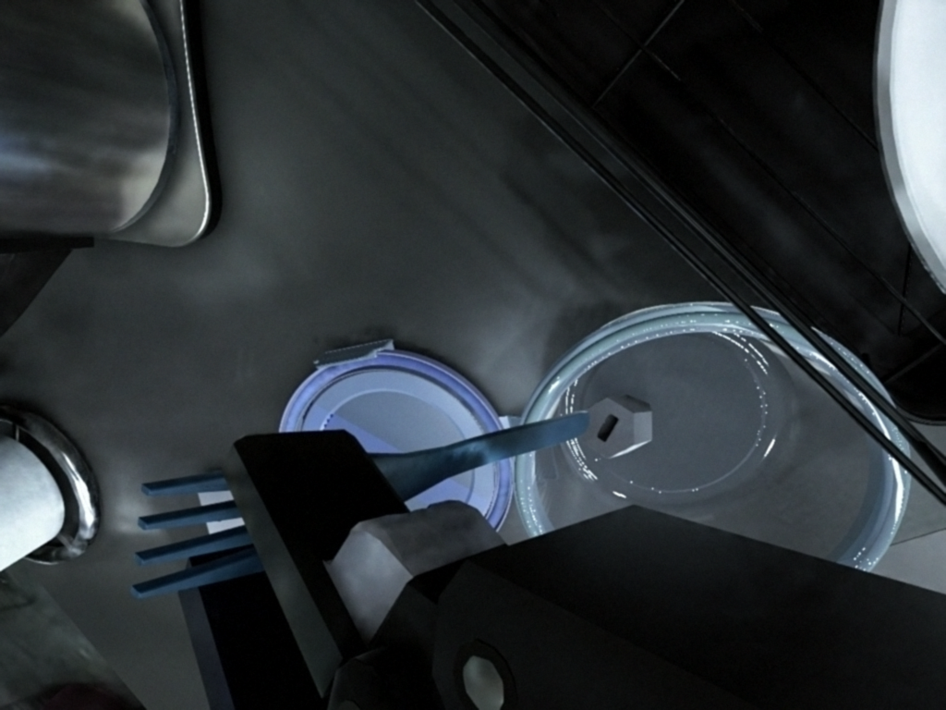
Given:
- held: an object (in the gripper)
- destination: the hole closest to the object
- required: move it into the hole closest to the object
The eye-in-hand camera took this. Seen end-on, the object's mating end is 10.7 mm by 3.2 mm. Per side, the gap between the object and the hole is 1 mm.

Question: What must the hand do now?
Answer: Swing the object's tail end 3.4° toward the top of the picture and 2.4° to the near side, pivoting on its leading end. Turn it 15.4° clockwise, as seen from its tail end. Shift the object 3.9 mm toward the bottom of the picture. Then slide it straight in.
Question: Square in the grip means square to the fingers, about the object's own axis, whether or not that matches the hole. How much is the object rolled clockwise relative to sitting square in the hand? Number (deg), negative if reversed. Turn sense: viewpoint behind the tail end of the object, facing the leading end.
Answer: -20.6
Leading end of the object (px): (586, 421)
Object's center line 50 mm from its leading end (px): (531, 436)
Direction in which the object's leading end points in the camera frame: [0.56, 0.01, 0.83]
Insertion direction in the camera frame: [0.53, 0.07, 0.84]
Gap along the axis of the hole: 24.0 mm
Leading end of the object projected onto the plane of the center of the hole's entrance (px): (604, 419)
